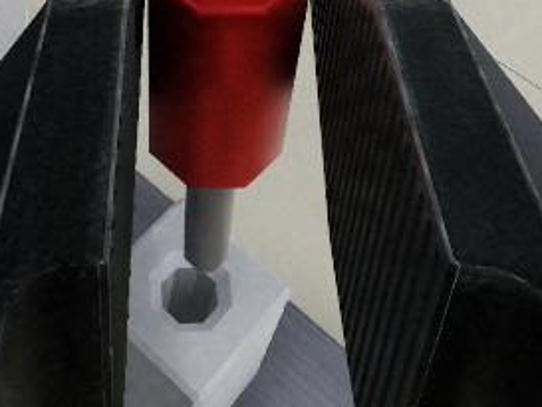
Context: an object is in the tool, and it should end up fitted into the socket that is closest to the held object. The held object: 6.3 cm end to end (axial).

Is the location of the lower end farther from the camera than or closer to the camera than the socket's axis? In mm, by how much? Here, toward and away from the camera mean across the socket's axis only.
Closer, 4.3 mm
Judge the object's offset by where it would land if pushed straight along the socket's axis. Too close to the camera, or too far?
Too close.
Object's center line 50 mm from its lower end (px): (221, 40)
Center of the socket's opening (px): (190, 289)
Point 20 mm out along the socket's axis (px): (205, 229)
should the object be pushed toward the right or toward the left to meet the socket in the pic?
toward the left
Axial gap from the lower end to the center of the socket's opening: 17.9 mm
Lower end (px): (204, 266)
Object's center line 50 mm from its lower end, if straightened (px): (261, 46)
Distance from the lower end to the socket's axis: 4.5 mm
